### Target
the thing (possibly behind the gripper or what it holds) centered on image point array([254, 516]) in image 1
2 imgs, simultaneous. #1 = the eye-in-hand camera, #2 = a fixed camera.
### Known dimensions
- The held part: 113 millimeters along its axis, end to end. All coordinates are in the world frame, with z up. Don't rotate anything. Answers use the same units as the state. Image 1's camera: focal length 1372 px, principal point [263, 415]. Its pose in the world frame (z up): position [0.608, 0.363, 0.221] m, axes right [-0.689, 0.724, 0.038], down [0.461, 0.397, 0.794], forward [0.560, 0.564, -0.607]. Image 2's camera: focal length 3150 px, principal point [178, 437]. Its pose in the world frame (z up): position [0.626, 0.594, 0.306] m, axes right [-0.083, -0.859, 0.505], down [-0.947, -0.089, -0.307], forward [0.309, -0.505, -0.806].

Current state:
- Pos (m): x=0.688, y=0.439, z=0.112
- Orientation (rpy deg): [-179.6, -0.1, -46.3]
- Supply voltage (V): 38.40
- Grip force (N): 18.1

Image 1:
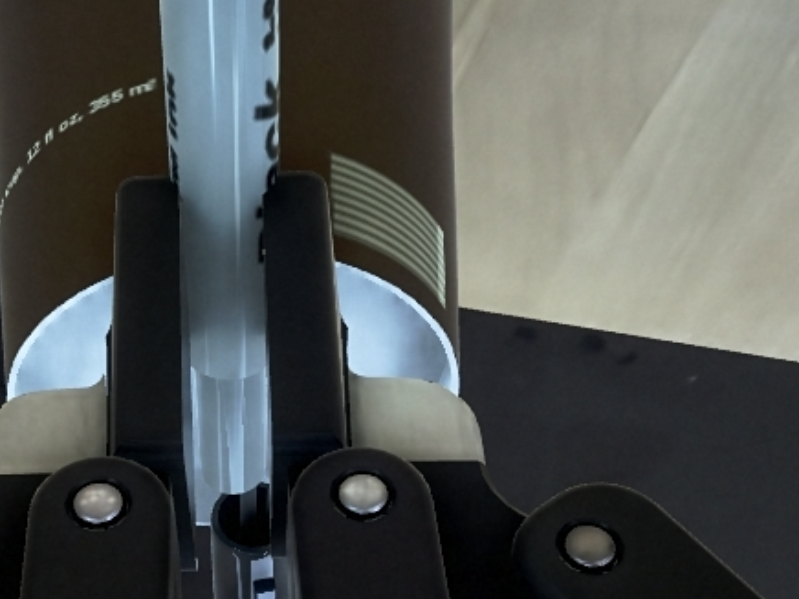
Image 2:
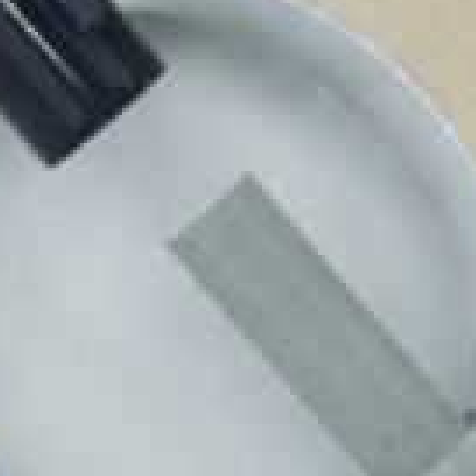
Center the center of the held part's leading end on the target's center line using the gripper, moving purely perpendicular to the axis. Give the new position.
x=0.686, y=0.441, z=0.114
